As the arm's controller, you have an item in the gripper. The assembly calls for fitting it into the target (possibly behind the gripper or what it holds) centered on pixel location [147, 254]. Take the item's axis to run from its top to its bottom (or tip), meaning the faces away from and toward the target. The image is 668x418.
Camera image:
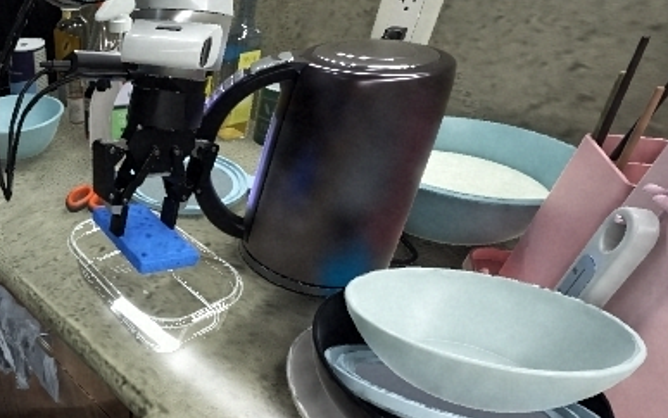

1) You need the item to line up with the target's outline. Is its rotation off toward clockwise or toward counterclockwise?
It's off toward clockwise.
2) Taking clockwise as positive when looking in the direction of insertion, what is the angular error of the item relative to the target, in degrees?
5.1°
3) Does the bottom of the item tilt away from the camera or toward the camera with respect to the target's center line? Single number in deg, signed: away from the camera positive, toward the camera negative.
-6.2
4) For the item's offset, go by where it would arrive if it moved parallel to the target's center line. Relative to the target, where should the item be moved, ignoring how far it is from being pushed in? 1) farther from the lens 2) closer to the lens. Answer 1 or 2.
2
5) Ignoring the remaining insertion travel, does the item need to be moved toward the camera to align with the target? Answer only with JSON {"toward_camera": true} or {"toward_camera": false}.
{"toward_camera": true}
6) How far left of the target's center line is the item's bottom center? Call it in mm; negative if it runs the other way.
7.6
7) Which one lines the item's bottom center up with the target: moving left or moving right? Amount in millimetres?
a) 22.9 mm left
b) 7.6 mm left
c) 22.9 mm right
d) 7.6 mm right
d
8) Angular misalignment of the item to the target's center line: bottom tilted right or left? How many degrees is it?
left, 10.1°
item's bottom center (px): (140, 240)
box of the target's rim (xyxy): [73, 208, 235, 318]
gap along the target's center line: 9.8 mm
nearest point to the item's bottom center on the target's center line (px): (147, 247)
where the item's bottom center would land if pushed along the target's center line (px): (140, 247)
